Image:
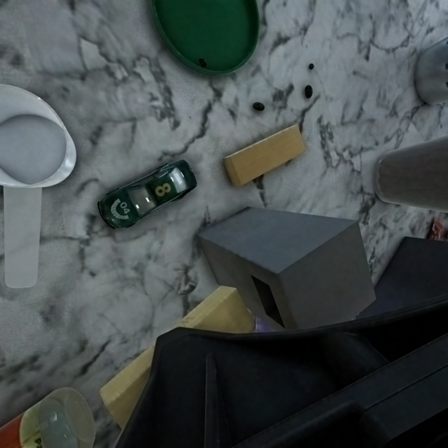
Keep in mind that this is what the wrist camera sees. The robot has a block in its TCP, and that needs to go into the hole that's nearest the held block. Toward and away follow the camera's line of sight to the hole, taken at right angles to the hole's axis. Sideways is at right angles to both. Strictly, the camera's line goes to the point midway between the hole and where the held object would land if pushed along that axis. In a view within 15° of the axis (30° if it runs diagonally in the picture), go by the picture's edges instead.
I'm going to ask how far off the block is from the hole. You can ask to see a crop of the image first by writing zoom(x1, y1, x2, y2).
zoom(90, 208, 330, 448)
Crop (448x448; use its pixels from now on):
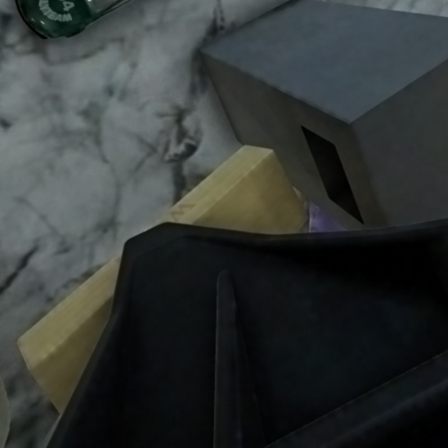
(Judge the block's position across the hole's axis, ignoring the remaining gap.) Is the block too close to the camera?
No.
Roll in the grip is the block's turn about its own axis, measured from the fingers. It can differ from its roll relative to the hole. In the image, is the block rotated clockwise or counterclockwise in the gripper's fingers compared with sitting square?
counterclockwise
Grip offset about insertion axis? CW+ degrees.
-8.1°
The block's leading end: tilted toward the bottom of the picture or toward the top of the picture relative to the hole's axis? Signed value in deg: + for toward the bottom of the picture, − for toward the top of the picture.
-9.3
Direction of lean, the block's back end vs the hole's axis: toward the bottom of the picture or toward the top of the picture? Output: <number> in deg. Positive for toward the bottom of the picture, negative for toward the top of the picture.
9.3
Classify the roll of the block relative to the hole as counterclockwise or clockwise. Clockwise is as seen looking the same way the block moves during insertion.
Counterclockwise
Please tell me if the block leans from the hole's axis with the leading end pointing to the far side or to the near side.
Far side
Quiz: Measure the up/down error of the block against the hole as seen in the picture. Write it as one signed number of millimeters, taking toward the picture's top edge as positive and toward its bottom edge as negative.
+7 mm
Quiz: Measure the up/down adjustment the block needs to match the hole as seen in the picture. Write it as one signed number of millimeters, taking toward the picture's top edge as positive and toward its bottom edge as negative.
-7 mm
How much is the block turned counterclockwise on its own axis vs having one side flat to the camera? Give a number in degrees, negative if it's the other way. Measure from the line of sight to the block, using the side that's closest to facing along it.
-31.4
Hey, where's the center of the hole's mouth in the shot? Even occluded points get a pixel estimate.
(331, 173)
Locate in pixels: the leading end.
(276, 180)
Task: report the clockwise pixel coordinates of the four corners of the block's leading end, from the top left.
(244, 143), (273, 148), (310, 218), (279, 208)
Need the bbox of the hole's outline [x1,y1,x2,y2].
[300, 124, 364, 225]
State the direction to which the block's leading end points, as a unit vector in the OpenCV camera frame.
[0.69, -0.47, 0.54]
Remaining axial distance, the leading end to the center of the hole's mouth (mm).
13 mm
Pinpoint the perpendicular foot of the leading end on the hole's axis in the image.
(295, 199)
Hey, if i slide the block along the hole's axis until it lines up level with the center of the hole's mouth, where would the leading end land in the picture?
(311, 157)
